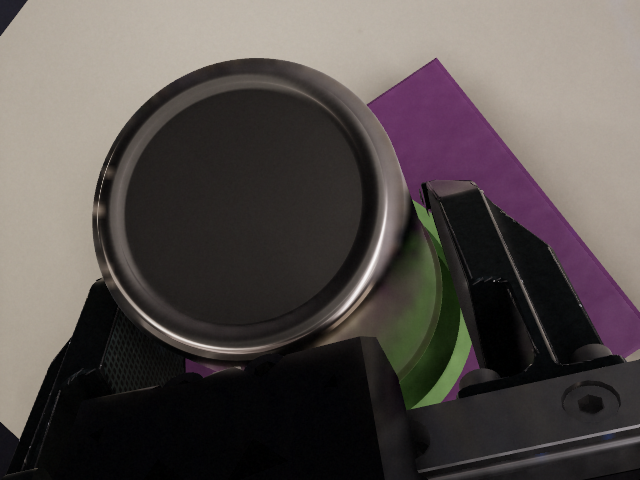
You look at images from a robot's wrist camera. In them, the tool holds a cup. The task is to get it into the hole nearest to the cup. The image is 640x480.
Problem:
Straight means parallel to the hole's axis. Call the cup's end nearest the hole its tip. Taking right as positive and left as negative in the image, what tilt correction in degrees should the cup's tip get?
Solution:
2.8°
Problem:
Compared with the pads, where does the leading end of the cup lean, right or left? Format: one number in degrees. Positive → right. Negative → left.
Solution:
-1.0
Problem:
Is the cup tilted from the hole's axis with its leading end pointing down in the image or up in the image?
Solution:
Up
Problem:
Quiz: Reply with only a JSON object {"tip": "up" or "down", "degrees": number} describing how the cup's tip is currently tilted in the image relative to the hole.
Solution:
{"tip": "up", "degrees": 1.8}
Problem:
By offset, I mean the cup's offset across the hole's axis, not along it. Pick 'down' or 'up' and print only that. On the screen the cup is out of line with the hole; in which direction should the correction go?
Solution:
down
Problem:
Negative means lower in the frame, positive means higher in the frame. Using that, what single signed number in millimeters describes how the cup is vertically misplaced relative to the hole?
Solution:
+4.3 mm
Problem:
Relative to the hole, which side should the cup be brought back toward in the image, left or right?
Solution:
Right
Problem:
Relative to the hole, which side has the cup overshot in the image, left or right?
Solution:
Left
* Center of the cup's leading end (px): (320, 288)
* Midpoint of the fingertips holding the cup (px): (294, 233)
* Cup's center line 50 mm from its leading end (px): (278, 243)
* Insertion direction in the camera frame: [0.20, 0.26, 0.95]
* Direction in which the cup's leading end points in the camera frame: [0.16, 0.23, 0.96]
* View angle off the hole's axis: 14.3 degrees
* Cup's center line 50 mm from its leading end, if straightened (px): (265, 235)
